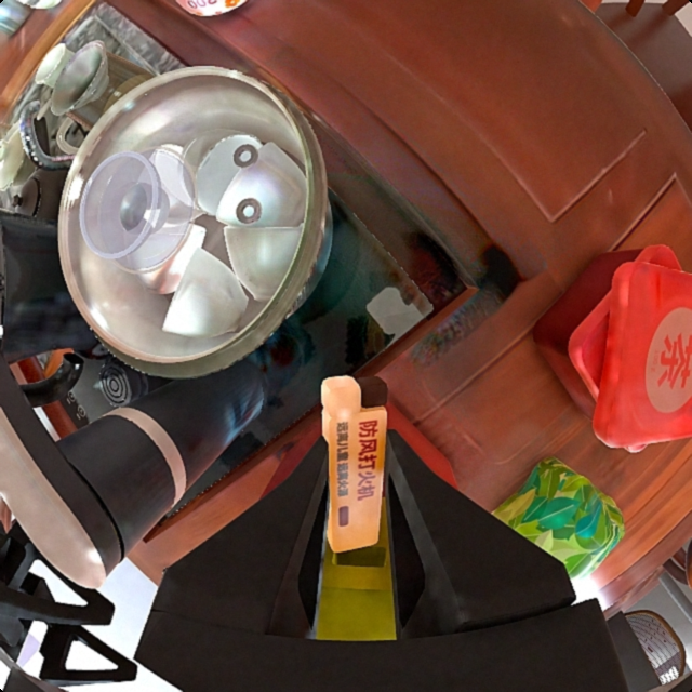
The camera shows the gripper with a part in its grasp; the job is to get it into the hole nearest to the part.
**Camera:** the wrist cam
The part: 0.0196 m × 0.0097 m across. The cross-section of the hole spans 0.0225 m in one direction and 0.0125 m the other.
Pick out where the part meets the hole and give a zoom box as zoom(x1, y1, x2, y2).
zoom(210, 380, 460, 630)
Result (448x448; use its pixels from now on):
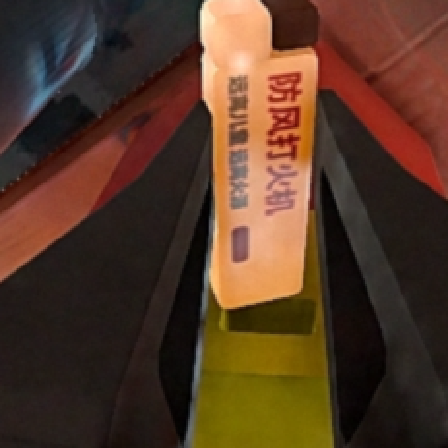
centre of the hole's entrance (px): (268, 315)
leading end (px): (256, 290)
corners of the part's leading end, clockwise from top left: (211, 283), (288, 268), (302, 295), (221, 313)
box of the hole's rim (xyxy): [217, 295, 317, 335]
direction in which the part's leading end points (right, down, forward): [0.00, 0.96, 0.27]
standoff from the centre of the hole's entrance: 9 mm
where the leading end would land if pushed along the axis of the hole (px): (256, 314)
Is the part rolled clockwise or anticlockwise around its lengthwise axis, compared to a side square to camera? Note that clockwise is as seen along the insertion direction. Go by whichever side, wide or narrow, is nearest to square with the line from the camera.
anticlockwise
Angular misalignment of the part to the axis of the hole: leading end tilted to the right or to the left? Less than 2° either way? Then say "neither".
neither
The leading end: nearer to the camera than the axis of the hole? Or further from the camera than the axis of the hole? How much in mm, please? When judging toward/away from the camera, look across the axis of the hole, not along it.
0 mm
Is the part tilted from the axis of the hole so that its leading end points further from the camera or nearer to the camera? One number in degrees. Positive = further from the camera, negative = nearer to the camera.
5
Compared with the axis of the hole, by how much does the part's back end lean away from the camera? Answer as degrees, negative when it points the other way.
-5
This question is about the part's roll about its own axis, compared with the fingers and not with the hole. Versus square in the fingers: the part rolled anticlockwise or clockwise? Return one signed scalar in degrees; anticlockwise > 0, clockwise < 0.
17
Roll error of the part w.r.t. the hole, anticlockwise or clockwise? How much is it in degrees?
anticlockwise, 22°
